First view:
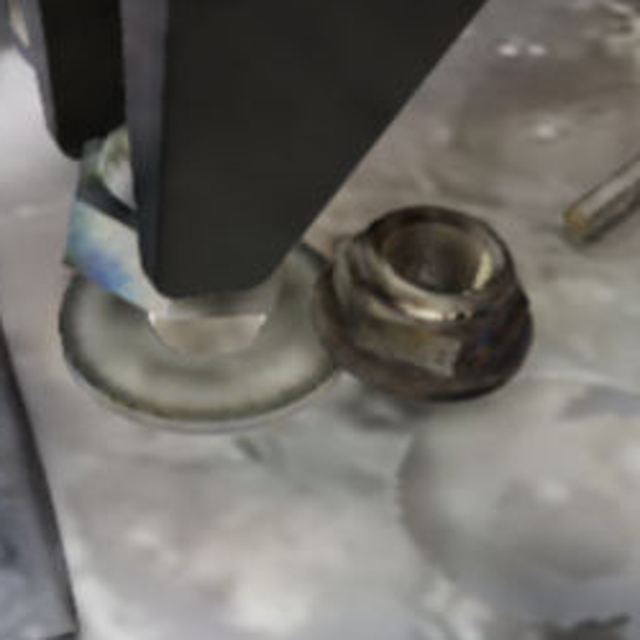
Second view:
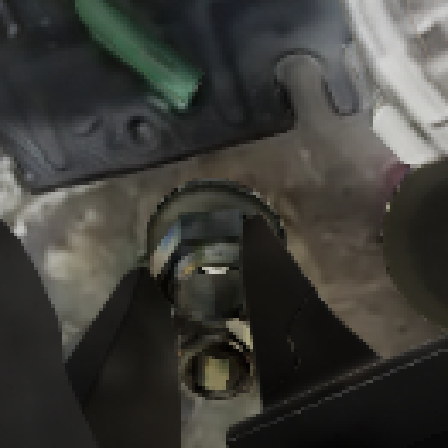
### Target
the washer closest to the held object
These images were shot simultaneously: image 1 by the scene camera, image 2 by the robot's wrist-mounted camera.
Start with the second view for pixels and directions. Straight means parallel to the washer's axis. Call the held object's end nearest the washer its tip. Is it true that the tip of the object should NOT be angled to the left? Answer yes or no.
yes
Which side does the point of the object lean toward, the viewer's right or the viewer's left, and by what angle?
The viewer's left, 16°
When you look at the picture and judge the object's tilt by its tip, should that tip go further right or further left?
The tip should go further right.
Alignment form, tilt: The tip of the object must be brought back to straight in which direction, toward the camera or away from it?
The tip must be brought back 11° away from the camera.
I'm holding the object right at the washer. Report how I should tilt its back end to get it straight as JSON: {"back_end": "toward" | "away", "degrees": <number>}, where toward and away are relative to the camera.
{"back_end": "toward", "degrees": 11}
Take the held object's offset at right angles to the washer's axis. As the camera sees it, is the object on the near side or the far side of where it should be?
the near side
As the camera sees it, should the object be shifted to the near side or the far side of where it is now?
the far side
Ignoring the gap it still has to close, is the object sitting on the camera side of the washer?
Yes
